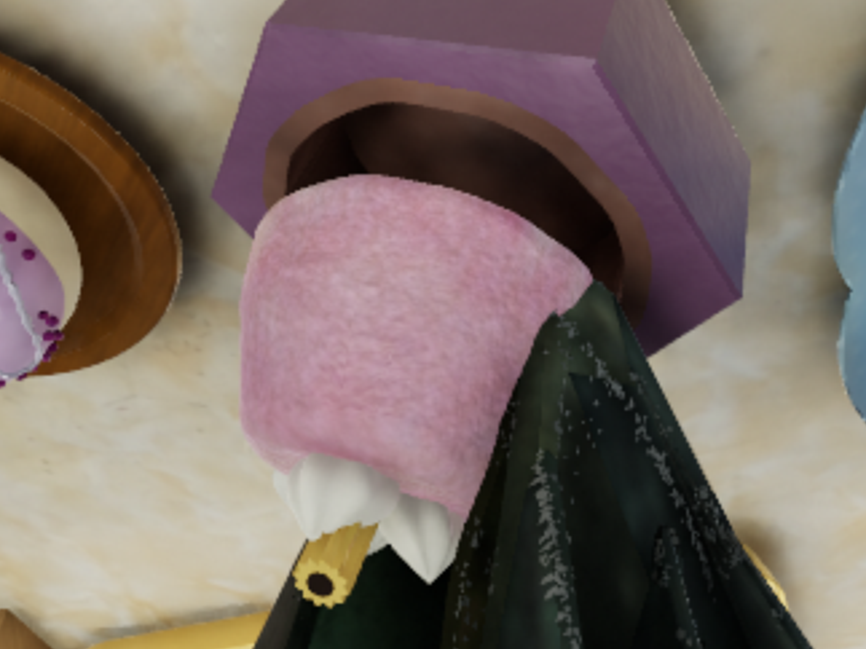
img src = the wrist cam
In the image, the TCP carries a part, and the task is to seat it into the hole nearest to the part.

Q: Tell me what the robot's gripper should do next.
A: Swing the part's back end 6.7 degrees left and 8.4 degrees toward the camera, pivoting on its leading end. Move the part 3.2 mm away from the camera. Then slide it straight in.
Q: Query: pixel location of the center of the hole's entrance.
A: (447,244)
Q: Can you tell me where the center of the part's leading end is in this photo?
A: (432,272)
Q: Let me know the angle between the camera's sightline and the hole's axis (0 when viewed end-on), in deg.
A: 53.0 degrees
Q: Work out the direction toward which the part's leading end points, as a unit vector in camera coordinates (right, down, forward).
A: [0.23, -0.78, 0.57]
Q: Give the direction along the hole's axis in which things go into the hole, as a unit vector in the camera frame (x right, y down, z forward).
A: [0.31, -0.66, 0.69]
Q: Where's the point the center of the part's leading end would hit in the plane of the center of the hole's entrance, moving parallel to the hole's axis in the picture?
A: (449,232)
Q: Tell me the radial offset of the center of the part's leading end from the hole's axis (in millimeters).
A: 3.2 mm
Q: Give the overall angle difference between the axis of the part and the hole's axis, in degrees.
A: 10.7 degrees
